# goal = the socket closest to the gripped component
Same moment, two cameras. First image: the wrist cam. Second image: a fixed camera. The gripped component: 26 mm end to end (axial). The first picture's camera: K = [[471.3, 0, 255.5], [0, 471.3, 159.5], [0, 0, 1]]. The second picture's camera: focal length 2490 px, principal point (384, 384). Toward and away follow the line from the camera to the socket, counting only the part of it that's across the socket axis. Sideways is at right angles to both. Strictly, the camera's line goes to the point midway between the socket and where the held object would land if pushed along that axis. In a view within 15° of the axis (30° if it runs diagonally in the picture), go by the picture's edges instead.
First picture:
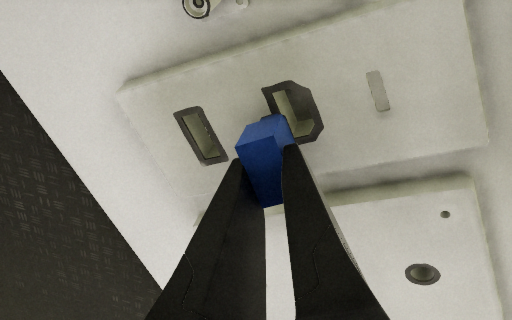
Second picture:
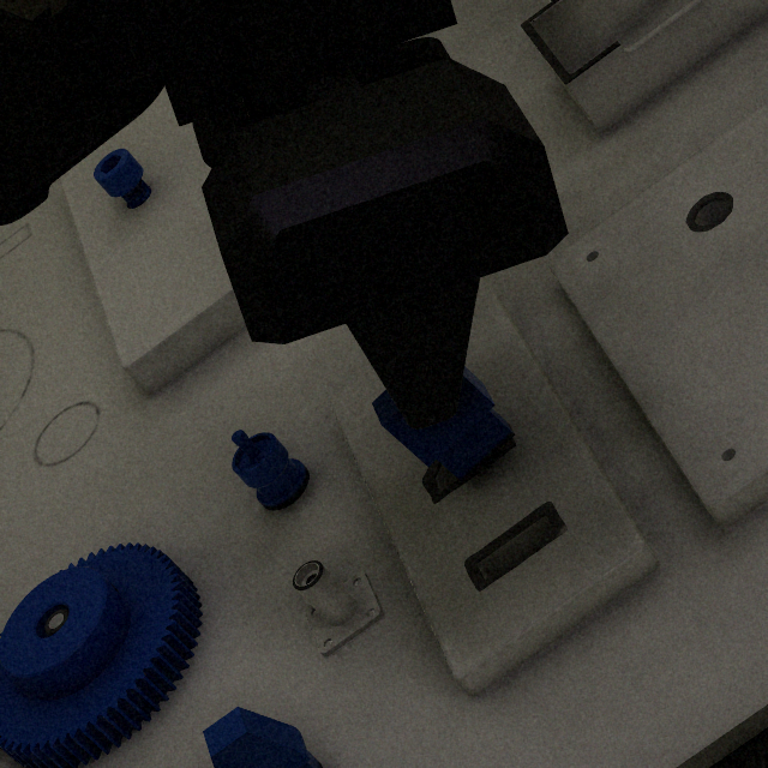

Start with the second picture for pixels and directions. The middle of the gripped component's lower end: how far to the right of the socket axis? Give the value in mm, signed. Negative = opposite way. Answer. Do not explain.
4.4
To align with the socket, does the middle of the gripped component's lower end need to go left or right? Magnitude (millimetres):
Left, 4.4 mm
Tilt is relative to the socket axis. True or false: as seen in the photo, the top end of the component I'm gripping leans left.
True
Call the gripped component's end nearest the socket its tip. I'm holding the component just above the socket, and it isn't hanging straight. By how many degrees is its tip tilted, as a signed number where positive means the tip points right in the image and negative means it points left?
7°
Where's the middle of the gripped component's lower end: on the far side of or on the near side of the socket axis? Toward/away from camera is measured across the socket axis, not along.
Near side
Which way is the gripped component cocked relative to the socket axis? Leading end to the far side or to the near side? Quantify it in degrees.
Near side, 8°
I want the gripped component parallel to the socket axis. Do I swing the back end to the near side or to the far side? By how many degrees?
Near side, 8°
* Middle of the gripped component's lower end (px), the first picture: (281, 136)
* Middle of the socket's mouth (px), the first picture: (295, 114)
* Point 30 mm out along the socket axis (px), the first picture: (274, 169)
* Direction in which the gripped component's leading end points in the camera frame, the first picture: [0.19, -0.45, 0.87]
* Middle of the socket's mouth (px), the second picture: (466, 457)
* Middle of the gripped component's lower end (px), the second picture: (485, 451)
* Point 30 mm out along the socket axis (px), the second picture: (398, 377)
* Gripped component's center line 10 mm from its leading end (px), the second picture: (456, 425)
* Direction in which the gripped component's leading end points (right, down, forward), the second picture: [0.67, 0.60, 0.43]
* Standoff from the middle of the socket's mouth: 3.1 mm
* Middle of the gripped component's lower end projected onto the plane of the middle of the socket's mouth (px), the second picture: (492, 459)
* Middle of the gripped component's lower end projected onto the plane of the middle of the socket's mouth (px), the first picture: (283, 131)
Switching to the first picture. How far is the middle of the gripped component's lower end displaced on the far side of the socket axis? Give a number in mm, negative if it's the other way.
8.1
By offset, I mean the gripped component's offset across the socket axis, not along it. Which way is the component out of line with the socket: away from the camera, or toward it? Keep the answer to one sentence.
It is out of line away from the camera.
